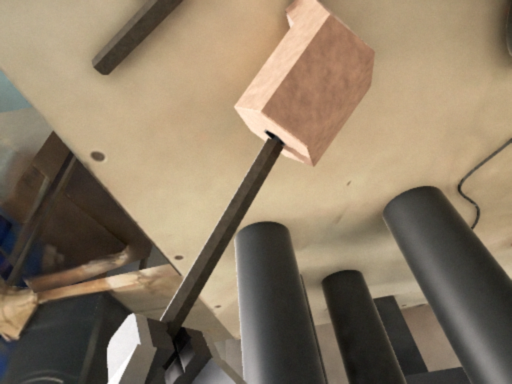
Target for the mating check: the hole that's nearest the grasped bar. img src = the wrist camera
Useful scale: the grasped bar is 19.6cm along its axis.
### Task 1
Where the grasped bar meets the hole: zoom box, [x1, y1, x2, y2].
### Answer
[220, 100, 320, 200]
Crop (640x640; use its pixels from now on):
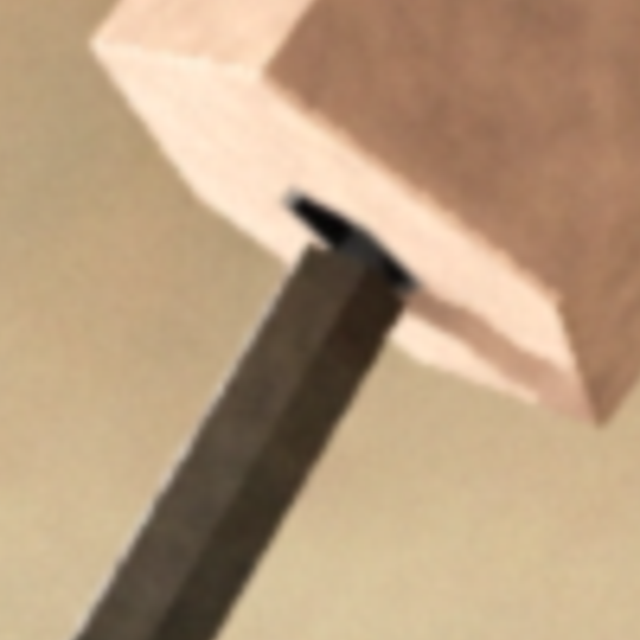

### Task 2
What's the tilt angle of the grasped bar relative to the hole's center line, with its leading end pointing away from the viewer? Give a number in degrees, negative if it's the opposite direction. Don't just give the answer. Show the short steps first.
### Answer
If it were straight, the grasped bar would be seen about 78° from end-on
It's seen about 69° from end-on
Its rear end leans 78 - 69 = 9° toward the viewer, so its leading end points away from the viewer
Final answer: 9

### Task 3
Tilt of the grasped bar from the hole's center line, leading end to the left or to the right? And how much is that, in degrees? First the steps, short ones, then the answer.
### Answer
Leading end at (350, 281)
20 mm back along its center line: (222, 501)
If it were straight, that would be at (200, 493)
The difference has a component of 22.1 px to the right
At about 13.21 px/mm, that's 22.1 / 13.21 = 1.7 mm
Its rear end leans asin(1.7 / 20) = 5° that way, so its leading end points to the left
Final answer: Left, 5 degrees

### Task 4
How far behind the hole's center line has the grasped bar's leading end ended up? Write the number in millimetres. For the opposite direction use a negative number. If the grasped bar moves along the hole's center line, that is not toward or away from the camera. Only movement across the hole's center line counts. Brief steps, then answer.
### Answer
Leading end at (350, 281), hole at (350, 242)
Gap along the axis ≈ 1.9 mm
Pushed straight in, it lands at (364, 261)
Its miss has a component of 7.0 px away from the viewer
Scale that way ≈ 2.94 px/mm
Offset = 7.0 / 2.94 = 2.4 mm
Final answer: 2.4
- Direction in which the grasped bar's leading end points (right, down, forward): [0.49, -0.85, 0.18]
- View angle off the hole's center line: 77 degrees
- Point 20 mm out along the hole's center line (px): (197, 457)
